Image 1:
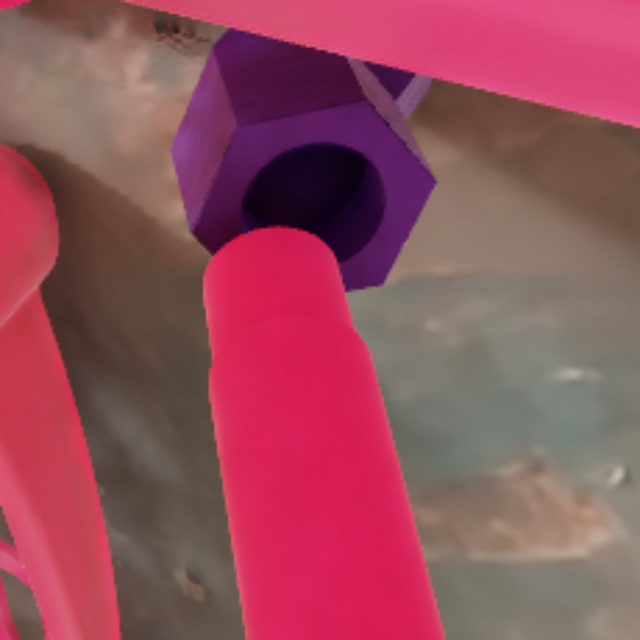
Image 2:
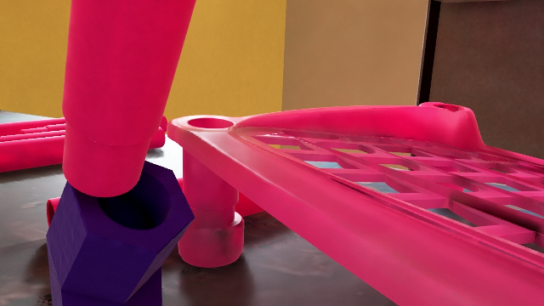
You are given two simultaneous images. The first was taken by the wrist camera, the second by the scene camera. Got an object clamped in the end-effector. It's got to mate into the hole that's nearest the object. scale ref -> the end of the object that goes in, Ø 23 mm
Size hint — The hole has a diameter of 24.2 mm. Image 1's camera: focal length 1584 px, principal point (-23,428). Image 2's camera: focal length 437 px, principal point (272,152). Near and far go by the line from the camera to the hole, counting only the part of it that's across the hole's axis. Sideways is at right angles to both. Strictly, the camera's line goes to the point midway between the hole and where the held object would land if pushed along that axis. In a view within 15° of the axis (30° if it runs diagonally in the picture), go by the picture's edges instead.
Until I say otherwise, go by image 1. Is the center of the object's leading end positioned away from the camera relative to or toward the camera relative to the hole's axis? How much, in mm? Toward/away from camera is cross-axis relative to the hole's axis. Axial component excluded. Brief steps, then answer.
Image 1: leading end at (269,277), hole at (313,208)
Image 2: leading end at (102,169), hole at (135,197)
Let g be the gap along the axis, d the offset away from image 1's camera, and s the offset to the right in image 1
s ≈ -10.4 mm
In image 1 it looks 8.2 mm out along the axis: 0.51 g + 0.86 d + 0.03 s = 8.2
In image 2 it looks 3.4 mm out along the axis: 0.67 g - 0.57 d - 0.48 s = 3.4
Solving: g = 4.0 mm, d = 7.5 mm
So: away, 7.5 mm

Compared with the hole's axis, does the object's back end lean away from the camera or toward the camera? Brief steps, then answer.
If it were straight, the object would be seen about 32° from end-on
It's seen about 41° from end-on
Its back end leans 41 - 32 = 9° away from the camera, so its leading end points toward the camera
So: away

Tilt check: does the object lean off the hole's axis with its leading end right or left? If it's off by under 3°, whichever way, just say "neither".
right

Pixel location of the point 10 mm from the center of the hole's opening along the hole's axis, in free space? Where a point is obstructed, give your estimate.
(324,238)

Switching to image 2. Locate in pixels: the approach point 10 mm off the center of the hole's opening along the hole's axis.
(146,178)

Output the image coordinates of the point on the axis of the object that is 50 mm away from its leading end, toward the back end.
(128,32)

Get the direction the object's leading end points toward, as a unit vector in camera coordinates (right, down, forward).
[-0.37, 0.68, 0.64]

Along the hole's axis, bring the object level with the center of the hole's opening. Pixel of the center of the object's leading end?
(99,177)

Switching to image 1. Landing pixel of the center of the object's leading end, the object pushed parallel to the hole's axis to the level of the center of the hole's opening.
(265,265)
